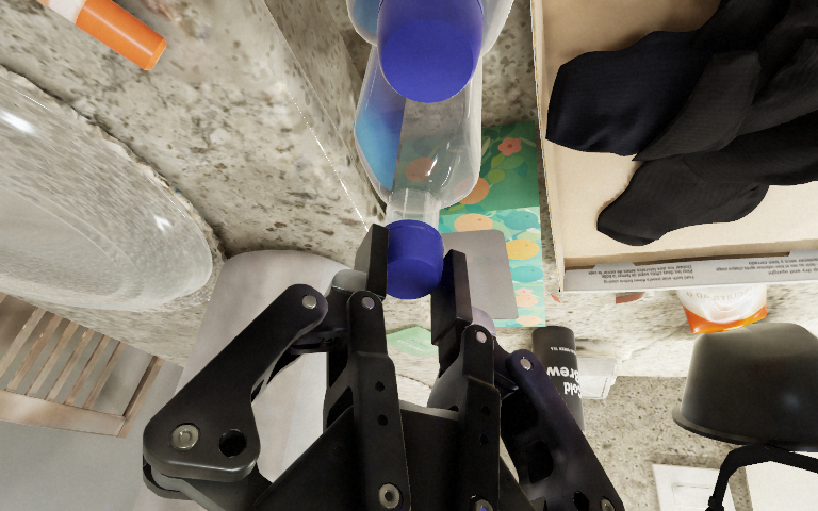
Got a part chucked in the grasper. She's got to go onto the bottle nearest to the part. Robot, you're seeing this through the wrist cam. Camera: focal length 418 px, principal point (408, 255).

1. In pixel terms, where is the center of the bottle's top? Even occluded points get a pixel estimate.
(409, 234)
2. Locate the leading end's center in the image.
(408, 245)
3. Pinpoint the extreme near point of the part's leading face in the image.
(410, 217)
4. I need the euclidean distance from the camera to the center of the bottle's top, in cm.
19.5 cm
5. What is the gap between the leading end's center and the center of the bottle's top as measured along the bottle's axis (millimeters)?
7.4
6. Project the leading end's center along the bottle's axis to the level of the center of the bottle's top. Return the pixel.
(409, 231)
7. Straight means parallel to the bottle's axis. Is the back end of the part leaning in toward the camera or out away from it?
toward
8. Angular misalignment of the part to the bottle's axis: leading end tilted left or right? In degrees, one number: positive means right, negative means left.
-5
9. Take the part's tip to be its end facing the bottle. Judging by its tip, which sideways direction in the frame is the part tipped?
Left
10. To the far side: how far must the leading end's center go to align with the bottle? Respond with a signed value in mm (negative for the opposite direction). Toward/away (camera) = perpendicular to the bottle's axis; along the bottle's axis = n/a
+2.2
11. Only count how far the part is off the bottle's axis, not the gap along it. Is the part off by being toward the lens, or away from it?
Toward the lens, 2.2 mm.
